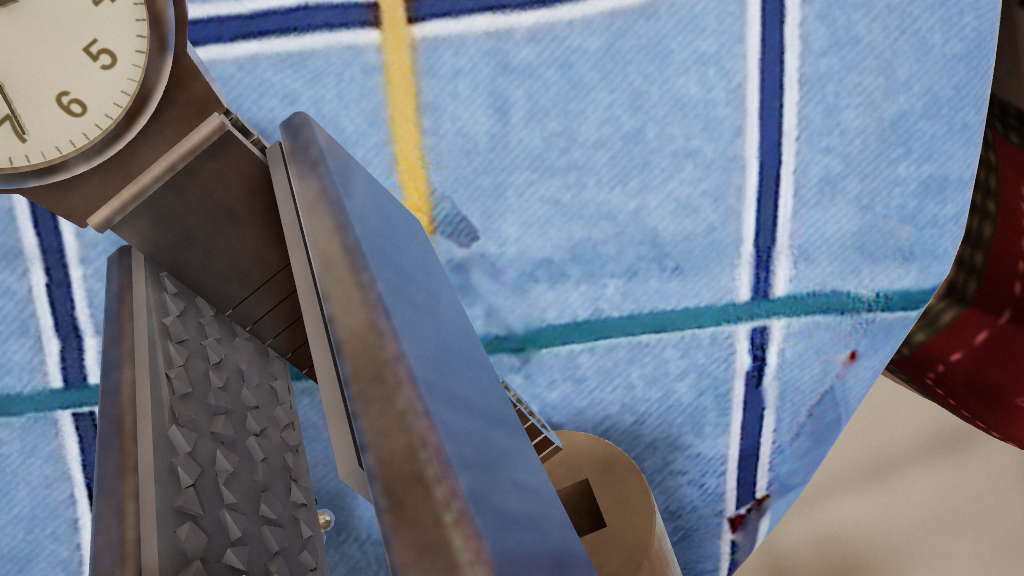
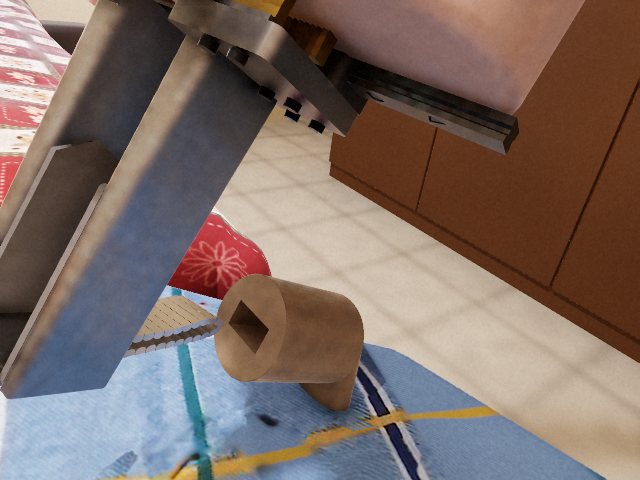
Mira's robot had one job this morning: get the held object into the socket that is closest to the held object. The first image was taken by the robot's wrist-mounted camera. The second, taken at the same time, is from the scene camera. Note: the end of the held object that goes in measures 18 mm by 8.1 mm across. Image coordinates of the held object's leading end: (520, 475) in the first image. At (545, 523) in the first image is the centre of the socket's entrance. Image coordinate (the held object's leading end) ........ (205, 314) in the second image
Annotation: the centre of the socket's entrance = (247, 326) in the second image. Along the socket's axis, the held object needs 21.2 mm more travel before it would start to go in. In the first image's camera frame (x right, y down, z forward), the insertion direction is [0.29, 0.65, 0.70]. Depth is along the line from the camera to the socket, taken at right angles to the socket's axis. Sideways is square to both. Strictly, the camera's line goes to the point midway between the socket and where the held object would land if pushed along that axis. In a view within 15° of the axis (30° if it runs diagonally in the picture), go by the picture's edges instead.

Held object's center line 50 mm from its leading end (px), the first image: (324, 298)
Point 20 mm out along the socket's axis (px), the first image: (515, 469)
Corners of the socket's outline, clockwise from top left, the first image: (487, 519), (587, 477), (607, 526), (502, 570)
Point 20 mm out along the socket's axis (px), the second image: (206, 320)
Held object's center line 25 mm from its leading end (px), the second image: (147, 324)
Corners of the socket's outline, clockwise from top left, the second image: (241, 299), (269, 329), (255, 354), (228, 323)
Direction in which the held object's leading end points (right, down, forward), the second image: [0.52, 0.01, 0.86]
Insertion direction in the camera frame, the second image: [0.63, 0.23, 0.74]
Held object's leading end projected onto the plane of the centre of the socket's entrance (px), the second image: (249, 320)
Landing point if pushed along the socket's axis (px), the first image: (552, 531)

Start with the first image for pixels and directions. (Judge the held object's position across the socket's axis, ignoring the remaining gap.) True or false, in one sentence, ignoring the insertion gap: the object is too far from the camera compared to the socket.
False, it is not too far from the camera.

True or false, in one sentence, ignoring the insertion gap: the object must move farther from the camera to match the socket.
True, it must move farther from the camera.

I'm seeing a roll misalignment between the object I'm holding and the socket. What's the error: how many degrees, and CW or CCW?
7° CCW

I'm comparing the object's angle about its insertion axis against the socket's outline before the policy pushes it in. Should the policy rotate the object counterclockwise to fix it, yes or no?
No.

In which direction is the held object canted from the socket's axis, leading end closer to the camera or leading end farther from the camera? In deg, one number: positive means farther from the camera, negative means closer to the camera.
-9

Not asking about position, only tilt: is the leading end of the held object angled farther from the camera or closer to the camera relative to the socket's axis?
Closer
